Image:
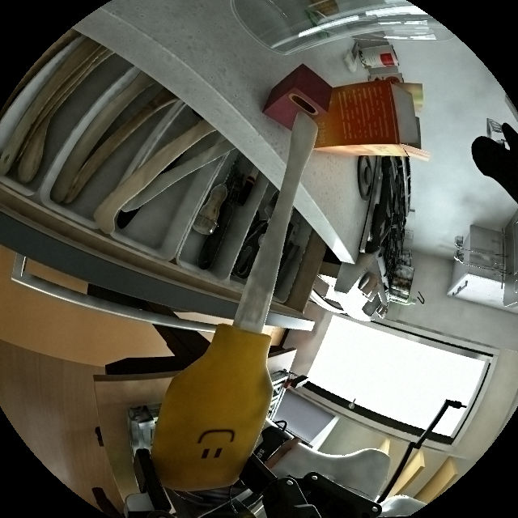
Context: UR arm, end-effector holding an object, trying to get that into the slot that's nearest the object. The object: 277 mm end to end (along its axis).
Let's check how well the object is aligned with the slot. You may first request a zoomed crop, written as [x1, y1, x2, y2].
[240, 70, 380, 210]
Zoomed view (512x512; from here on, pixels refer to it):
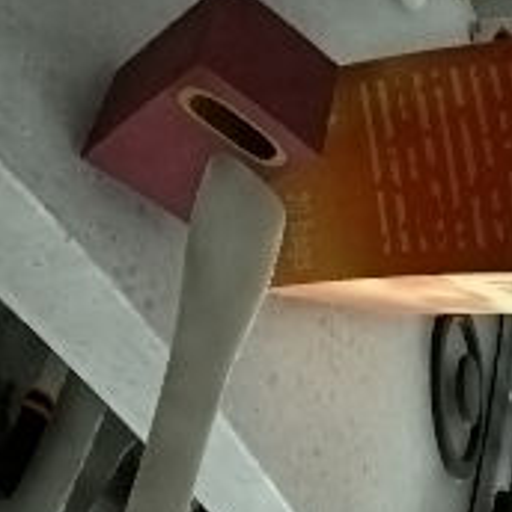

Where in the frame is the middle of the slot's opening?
(233, 127)

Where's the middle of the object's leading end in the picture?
(250, 180)

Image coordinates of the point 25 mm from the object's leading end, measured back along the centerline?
(233, 242)

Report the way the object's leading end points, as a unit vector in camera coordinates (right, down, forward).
[0.28, -0.92, 0.26]

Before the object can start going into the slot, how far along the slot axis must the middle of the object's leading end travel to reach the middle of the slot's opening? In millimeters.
8.9 mm

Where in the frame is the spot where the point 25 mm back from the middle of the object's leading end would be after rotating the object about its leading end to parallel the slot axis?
(229, 261)

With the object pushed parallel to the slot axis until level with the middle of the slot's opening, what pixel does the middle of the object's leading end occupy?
(256, 155)

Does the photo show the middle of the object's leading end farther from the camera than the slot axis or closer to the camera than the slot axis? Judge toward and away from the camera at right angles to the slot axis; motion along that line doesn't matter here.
farther

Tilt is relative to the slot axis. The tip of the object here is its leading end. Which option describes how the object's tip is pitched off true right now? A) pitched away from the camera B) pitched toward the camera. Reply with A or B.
A

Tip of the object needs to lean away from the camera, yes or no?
No
